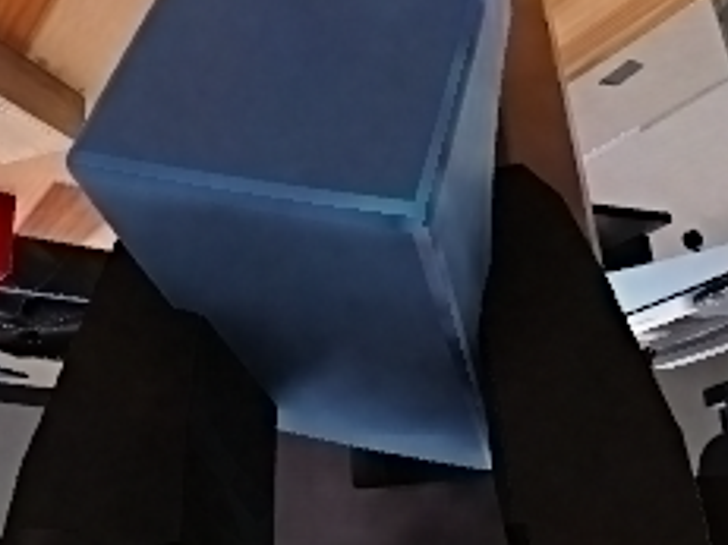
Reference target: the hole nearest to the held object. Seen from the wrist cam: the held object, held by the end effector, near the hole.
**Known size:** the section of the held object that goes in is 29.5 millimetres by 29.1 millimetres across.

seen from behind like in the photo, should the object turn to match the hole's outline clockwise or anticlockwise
anticlockwise
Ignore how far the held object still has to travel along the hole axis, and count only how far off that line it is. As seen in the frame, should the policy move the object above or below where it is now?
Below
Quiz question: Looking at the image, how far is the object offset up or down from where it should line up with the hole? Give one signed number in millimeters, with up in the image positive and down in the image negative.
+1.3 mm
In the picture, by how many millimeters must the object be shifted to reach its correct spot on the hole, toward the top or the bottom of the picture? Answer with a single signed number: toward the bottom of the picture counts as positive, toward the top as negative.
+1.3 mm
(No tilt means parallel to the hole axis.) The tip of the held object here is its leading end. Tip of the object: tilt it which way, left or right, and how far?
5.8° to the right
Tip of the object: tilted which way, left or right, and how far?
5.8° to the left
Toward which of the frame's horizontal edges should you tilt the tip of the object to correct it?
Toward the top edge
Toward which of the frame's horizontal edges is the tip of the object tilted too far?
Toward the bottom edge
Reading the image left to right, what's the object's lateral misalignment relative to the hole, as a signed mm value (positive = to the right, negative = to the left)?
+1.7 mm
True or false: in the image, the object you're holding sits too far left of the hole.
False
